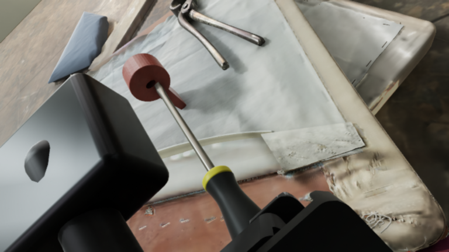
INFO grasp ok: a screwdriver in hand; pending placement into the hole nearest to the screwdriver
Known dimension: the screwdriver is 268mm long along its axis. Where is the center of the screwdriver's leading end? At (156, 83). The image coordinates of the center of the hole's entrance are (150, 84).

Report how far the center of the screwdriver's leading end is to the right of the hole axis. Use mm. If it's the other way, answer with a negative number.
+5.8
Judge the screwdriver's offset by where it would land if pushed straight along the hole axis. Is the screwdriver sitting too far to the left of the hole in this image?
No
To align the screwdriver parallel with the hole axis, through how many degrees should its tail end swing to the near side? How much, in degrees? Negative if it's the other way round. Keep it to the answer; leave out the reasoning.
-1
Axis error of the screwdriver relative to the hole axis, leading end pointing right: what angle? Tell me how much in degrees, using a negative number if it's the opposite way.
+1
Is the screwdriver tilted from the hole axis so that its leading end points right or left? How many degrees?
Right, 1°
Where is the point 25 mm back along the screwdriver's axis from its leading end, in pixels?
(163, 94)
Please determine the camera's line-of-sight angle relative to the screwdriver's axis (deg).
34°
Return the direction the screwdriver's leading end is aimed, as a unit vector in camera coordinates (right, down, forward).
[-0.49, -0.60, 0.64]
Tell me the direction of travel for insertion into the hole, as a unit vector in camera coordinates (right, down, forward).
[-0.51, -0.60, 0.62]
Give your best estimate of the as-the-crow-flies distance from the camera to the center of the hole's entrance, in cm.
30.9 cm
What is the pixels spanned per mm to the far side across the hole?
0.7
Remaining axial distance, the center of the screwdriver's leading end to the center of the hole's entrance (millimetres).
2.7 mm
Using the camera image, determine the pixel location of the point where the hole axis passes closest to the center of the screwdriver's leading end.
(151, 85)
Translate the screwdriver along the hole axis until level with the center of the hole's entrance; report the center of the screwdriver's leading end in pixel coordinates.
(155, 82)
